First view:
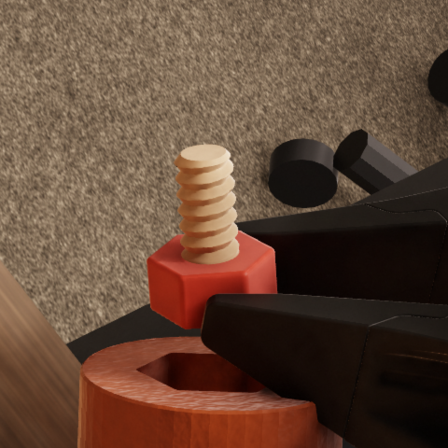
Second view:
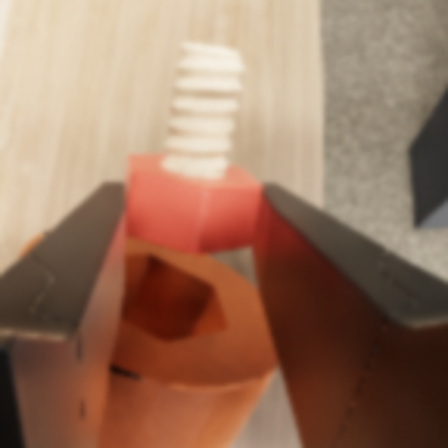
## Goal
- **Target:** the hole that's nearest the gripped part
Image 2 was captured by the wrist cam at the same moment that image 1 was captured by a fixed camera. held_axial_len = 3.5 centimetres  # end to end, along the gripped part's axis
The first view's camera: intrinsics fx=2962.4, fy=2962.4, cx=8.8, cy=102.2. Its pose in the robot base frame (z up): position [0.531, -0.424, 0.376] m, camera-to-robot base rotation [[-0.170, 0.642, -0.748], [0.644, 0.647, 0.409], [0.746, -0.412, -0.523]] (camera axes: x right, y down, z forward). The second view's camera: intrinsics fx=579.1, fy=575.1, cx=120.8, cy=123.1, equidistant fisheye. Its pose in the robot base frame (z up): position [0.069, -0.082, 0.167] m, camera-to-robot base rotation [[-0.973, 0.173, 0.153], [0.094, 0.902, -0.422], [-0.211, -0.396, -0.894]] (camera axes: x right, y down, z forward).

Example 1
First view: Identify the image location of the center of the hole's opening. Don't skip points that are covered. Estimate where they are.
[212, 372]

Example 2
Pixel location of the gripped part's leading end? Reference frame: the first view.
[214, 305]

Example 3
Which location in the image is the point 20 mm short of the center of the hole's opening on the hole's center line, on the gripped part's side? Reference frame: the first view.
[216, 281]

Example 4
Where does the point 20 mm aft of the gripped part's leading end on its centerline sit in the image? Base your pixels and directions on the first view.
[207, 218]

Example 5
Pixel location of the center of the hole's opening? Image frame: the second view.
[156, 292]

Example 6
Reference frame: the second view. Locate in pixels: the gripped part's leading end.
[182, 229]

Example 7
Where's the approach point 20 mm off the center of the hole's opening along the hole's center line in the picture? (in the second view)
[190, 206]

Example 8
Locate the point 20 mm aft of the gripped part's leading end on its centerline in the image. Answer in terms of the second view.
[200, 128]

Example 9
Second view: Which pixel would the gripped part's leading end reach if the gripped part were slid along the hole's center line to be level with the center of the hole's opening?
[157, 292]

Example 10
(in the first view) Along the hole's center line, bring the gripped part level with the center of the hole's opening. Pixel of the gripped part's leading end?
[211, 371]

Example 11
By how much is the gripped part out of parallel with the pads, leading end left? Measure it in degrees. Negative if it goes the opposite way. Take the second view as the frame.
8

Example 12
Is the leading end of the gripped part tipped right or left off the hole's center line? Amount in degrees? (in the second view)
10 degrees right

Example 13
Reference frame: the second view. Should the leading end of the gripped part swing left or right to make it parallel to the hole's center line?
Left

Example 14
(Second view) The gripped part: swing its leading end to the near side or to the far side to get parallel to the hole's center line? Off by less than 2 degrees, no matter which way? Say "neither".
Far side

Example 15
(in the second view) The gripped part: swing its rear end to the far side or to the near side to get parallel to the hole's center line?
Near side
